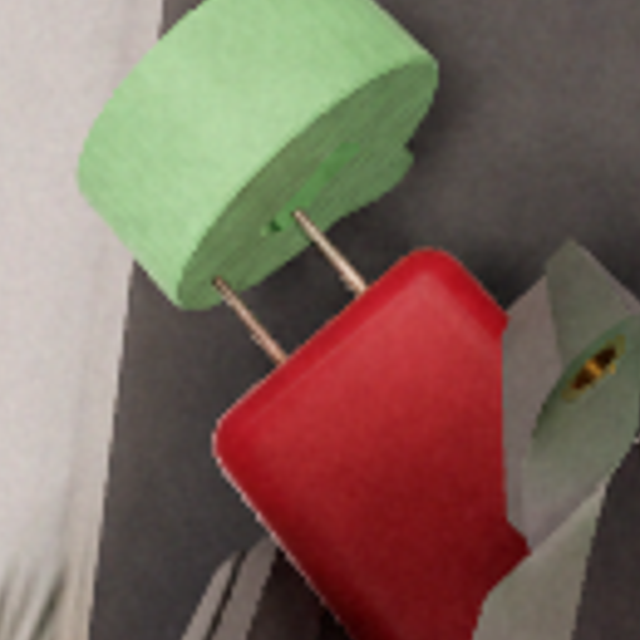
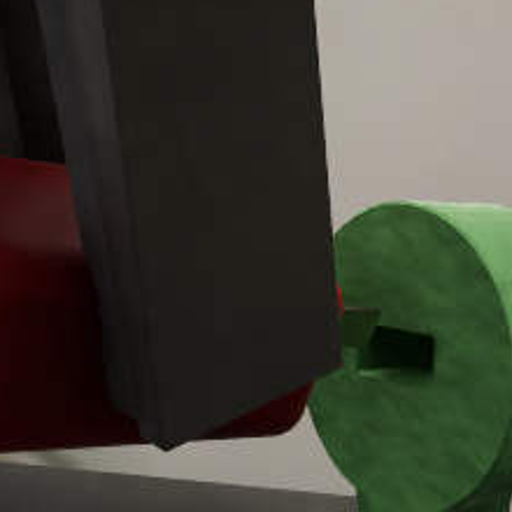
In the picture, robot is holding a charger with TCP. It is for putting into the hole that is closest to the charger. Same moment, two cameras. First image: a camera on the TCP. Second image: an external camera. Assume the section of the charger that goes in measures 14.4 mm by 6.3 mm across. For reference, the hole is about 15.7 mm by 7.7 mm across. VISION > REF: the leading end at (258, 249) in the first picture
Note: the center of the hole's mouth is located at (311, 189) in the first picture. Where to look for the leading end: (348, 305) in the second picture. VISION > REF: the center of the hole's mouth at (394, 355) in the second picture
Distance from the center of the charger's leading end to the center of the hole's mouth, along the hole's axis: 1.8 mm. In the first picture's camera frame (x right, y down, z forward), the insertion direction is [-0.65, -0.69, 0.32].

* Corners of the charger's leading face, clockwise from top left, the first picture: (208, 280), (298, 204), (306, 218), (219, 292)
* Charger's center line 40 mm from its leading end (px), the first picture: (480, 508)
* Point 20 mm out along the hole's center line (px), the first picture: (421, 305)
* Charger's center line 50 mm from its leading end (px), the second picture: (25, 295)
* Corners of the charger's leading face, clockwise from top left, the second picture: (328, 264), (384, 310), (369, 348), (314, 300)
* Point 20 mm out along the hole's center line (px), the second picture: (284, 368)
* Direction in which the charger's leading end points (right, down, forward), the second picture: [0.73, 0.14, 0.67]
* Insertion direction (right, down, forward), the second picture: [0.73, 0.07, 0.68]
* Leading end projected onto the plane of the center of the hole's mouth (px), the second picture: (357, 304)
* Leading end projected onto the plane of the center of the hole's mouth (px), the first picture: (248, 238)
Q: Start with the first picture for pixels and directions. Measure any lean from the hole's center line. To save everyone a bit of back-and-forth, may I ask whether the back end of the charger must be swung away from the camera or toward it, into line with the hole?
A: Away
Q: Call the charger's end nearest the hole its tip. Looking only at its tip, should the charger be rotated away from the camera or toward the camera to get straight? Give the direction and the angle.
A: Toward the camera, 4°
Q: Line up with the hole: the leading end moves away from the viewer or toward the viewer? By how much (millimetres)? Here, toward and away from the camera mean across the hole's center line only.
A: Away, 3.2 mm
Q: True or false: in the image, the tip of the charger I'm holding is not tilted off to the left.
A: True
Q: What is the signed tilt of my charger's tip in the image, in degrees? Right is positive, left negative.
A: 2°
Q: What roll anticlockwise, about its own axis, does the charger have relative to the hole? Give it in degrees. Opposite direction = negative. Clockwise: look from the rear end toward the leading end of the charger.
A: -23
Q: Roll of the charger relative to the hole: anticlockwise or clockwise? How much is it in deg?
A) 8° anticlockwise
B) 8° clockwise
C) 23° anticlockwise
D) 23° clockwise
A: D
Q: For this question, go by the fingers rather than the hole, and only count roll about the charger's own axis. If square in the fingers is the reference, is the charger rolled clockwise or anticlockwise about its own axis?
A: Clockwise
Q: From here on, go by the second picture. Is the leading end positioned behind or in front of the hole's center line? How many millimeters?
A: Behind, 6.9 mm
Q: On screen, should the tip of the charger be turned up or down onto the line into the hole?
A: up
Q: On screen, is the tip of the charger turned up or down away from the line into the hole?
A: down
